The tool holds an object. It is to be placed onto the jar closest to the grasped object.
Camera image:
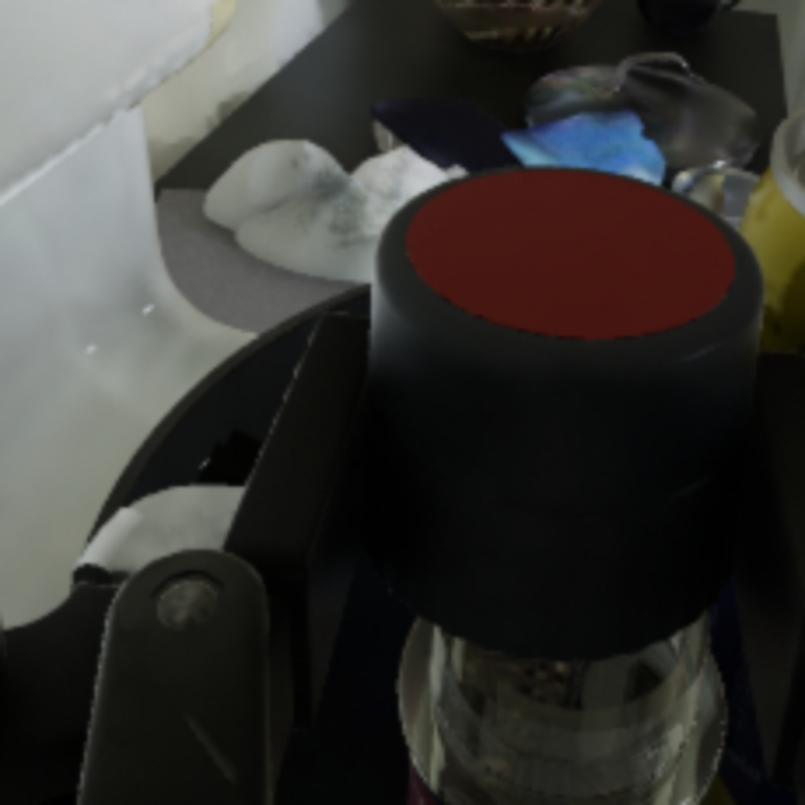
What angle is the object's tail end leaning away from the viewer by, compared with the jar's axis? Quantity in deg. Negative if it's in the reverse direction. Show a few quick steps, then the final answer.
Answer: If it were straight, the object would be seen about 47° from end-on
It's seen about 48° from end-on
Its tail end leans 48 - 47 = 1° away from the viewer, so its lower end points toward the viewer
So: 1
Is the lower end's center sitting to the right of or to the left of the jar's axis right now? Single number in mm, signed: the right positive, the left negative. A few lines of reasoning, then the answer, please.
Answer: Lower end at (547, 499), jar at (572, 602)
Gap along the axis ≈ 15.3 mm
Pushed straight on, it lands at (536, 597)
Its miss has a component of 36.0 px to the left
Scale that way ≈ 8.32 px/mm
Offset = 36.0 / 8.32 = 4.3 mm
So: -4.3
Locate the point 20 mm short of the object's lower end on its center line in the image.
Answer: (560, 354)
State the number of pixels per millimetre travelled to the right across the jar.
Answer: 8.3
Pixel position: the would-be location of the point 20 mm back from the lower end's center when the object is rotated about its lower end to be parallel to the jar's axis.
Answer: (562, 357)
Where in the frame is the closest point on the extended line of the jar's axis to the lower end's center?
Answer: (584, 504)
